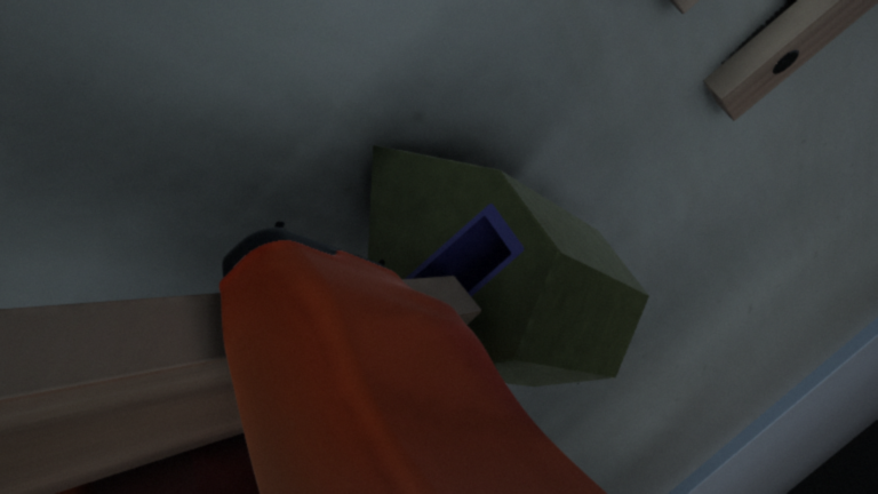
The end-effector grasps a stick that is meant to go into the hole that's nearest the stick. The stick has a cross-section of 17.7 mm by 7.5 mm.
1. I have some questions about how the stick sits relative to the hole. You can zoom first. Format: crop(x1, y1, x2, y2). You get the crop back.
crop(250, 134, 610, 494)
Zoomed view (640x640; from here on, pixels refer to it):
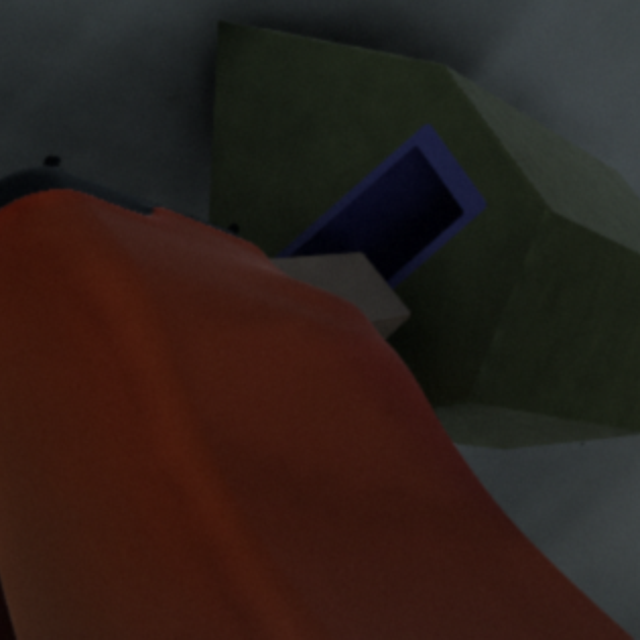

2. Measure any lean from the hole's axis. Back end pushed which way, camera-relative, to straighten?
Away from the camera.

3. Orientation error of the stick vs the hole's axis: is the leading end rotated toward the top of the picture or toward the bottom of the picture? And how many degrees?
9 deg up

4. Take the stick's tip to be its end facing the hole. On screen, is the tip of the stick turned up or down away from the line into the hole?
up
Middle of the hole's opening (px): (365, 243)
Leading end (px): (319, 346)
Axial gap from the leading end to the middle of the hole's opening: 4.0 mm
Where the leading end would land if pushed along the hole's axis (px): (341, 350)
